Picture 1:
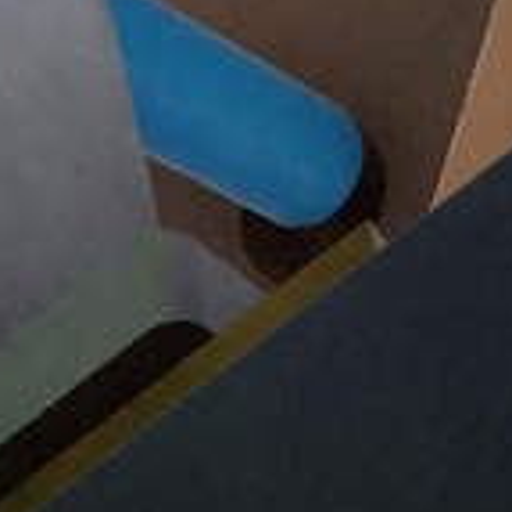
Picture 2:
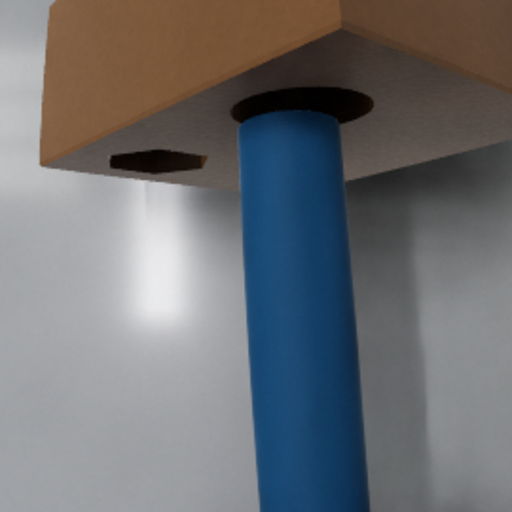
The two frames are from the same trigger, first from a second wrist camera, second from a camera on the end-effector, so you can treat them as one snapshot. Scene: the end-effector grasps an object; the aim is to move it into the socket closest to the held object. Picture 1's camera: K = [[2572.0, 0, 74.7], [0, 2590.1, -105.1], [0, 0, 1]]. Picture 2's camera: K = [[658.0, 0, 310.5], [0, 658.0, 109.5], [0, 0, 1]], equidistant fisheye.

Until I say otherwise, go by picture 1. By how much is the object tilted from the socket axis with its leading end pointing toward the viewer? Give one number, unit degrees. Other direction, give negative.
-1.9
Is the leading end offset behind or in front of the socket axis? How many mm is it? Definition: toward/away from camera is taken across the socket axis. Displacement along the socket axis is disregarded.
behind, 1.3 mm
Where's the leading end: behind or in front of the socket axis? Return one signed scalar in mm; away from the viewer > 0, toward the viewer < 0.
+1.3
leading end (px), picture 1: (310, 165)
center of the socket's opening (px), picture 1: (311, 200)
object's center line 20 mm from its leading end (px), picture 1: (178, 92)
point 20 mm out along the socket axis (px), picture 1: (177, 122)
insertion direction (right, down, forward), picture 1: [0.65, 0.42, 0.63]
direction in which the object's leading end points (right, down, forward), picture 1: [0.64, 0.39, 0.66]
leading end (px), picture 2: (288, 126)
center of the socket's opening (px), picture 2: (302, 110)
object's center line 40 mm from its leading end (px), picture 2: (311, 466)
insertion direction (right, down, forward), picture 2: [-0.07, -0.95, 0.29]
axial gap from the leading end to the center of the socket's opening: 1.1 mm
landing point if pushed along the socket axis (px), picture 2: (288, 117)
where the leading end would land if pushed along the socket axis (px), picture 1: (317, 169)
